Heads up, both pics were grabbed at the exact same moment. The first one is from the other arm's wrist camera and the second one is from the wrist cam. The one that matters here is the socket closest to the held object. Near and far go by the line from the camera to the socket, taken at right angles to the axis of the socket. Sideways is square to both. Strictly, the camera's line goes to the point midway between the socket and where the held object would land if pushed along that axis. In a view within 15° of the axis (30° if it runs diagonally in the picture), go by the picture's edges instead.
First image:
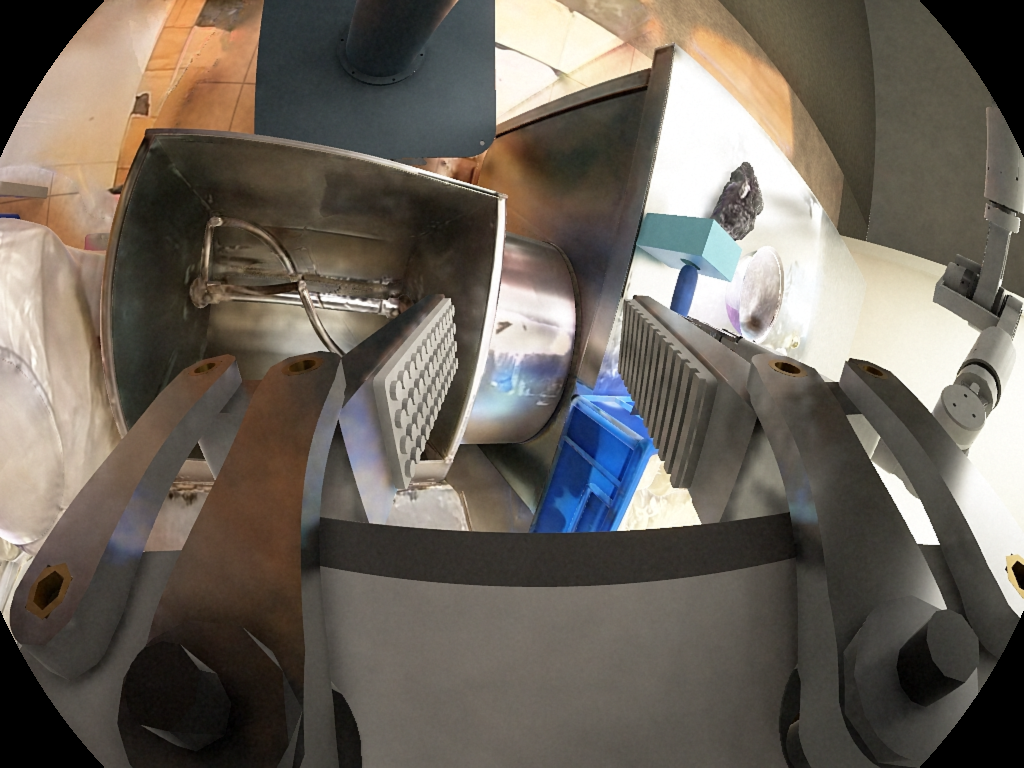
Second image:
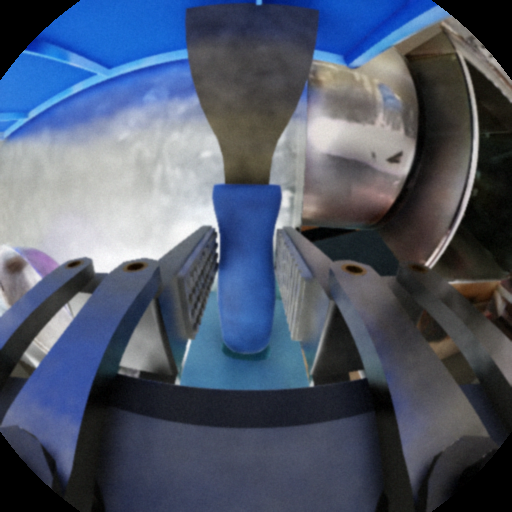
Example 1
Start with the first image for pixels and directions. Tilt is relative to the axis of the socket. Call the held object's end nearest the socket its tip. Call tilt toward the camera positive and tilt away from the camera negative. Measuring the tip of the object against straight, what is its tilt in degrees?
+6°

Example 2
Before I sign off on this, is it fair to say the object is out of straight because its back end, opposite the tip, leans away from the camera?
Yes

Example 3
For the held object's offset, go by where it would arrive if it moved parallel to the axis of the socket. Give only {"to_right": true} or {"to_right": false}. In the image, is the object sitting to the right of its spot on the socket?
{"to_right": true}

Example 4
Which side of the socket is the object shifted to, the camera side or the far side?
The camera side, 1.3 mm.

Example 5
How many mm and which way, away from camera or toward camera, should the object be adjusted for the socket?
1.3 mm away from the camera.

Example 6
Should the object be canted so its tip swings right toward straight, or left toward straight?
Right
